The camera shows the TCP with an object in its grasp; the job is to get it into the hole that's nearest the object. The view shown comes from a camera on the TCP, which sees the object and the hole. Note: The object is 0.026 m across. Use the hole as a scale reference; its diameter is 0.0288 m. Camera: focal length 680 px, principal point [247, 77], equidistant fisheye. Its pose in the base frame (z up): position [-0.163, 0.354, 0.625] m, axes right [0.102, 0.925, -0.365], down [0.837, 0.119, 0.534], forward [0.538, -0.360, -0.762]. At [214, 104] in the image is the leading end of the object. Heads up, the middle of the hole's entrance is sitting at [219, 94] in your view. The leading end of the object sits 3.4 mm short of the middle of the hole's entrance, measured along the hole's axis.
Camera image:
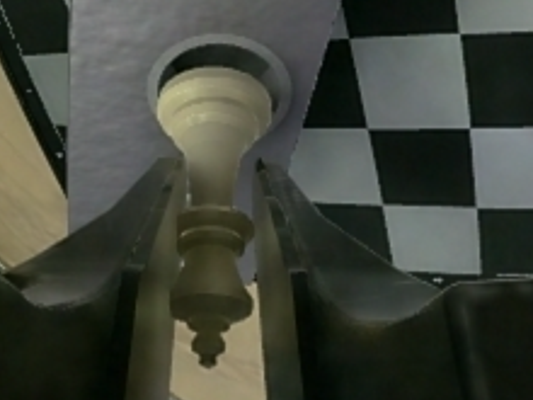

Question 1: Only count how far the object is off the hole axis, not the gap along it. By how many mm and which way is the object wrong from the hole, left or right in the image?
1.0 mm left
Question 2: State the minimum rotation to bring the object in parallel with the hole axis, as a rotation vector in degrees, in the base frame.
[-1, -10, 4]
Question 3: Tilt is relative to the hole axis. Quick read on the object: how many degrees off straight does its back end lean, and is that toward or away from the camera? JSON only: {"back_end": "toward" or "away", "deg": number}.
{"back_end": "away", "deg": 10}
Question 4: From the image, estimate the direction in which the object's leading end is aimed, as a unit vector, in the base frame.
[-0.27, -0.33, -0.90]
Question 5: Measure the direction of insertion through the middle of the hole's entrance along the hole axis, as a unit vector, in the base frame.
[-0.09, -0.37, -0.93]
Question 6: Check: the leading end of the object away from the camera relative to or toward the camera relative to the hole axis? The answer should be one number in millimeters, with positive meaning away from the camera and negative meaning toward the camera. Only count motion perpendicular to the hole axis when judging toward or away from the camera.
0.3
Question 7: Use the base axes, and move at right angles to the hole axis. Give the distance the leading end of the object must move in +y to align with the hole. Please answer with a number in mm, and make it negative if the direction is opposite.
0.9
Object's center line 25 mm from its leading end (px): [211, 197]
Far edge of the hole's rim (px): [217, 139]
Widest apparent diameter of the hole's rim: 124 px
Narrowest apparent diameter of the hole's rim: 95 px
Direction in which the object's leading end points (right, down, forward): [-0.01, -0.75, 0.67]
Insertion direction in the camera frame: [-0.01, -0.61, 0.79]
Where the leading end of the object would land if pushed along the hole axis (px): [215, 94]
